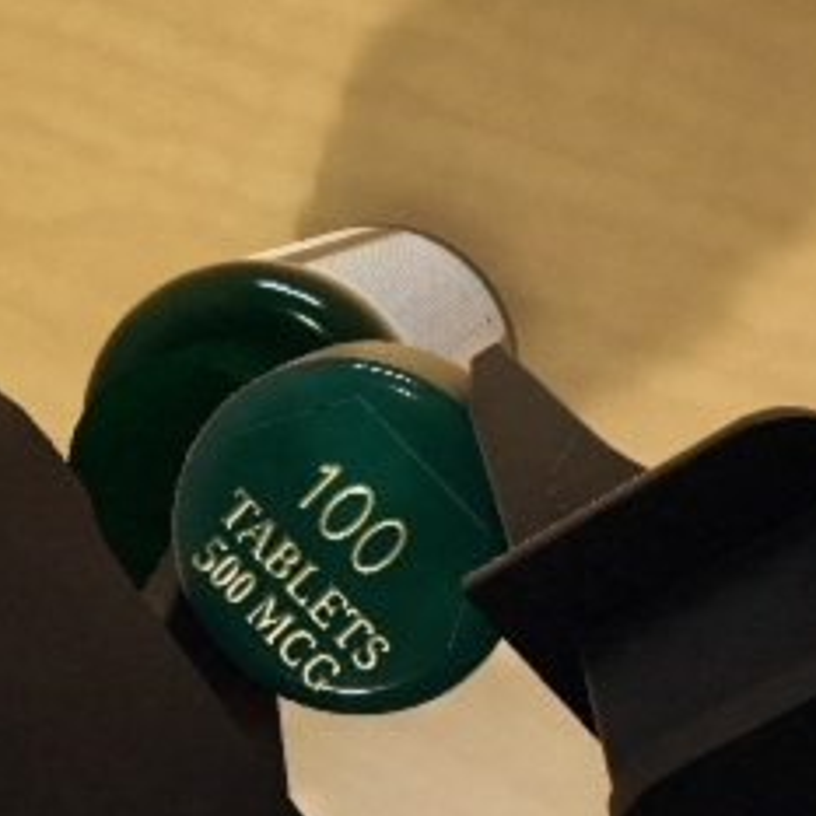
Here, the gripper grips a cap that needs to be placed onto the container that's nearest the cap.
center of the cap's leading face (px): (379, 505)
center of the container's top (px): (180, 482)
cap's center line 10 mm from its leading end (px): (358, 525)
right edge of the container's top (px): (299, 490)
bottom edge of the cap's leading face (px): (379, 666)
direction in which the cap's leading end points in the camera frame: [0.24, -0.11, 0.96]
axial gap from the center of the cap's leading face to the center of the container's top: 4.5 mm
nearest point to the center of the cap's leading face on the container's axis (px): (166, 490)
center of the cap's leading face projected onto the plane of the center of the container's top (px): (389, 496)

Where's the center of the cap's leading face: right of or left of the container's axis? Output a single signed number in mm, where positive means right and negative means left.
26.9

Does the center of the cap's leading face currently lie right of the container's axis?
yes

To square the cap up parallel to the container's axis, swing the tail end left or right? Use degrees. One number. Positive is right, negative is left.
-1

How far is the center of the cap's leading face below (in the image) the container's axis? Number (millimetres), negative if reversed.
0.1
